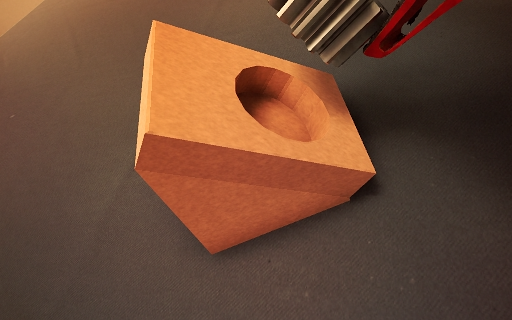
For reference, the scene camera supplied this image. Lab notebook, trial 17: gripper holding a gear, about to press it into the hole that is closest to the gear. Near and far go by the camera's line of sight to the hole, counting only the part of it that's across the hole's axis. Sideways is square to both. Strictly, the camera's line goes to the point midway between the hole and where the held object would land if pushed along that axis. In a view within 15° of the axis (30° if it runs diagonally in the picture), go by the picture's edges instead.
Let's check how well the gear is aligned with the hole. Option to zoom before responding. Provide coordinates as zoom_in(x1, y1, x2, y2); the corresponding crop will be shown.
zoom_in(200, 0, 400, 200)
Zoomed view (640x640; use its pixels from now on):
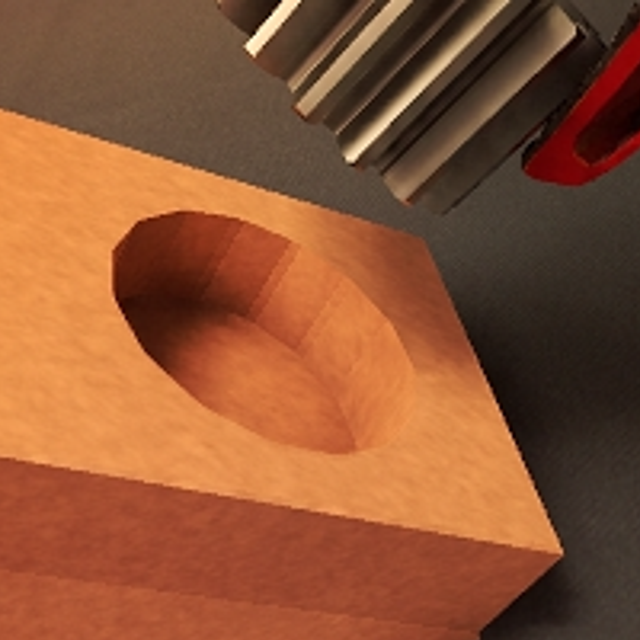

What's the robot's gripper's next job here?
Tilt the gear's back end 13° left and 9° closer to the camera, pivoting on its leading end. Shift the gear 8.1 mm right and 19.6 mm closer to the camera. Then slide it straight in.

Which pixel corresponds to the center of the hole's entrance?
[270, 323]

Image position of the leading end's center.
[335, 90]

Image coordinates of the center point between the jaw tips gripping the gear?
[423, 12]

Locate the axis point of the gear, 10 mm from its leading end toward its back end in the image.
[393, 27]

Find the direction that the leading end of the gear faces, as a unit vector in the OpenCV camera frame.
[-0.63, 0.56, 0.54]

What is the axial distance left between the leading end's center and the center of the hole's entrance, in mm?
21.7

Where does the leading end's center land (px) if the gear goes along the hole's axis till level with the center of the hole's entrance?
[257, 226]
